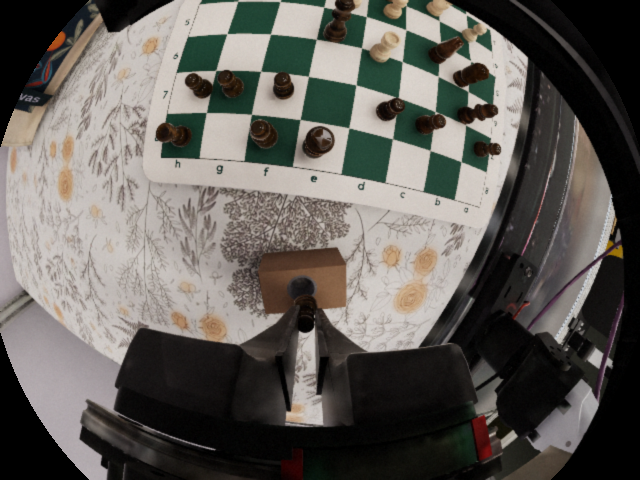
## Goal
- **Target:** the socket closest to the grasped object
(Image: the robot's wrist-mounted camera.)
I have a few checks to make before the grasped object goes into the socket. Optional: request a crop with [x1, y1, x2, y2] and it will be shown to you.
[260, 250, 360, 350]
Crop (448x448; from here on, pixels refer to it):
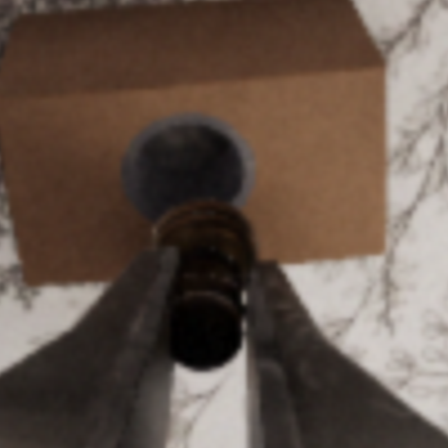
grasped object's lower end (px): (205, 244)
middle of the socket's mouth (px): (188, 173)
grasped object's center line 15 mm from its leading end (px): (203, 297)
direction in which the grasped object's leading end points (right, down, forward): [-0.04, -0.25, 0.97]
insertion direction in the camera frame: [-0.11, -0.30, 0.95]
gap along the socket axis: 8.6 mm
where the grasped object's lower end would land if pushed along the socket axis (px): (202, 215)
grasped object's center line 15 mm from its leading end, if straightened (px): (211, 302)
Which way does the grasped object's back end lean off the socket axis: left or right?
left
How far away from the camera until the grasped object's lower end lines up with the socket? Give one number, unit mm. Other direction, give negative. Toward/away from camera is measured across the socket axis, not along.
-7.9
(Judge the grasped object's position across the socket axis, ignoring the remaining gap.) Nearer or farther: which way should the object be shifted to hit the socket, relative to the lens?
Nearer
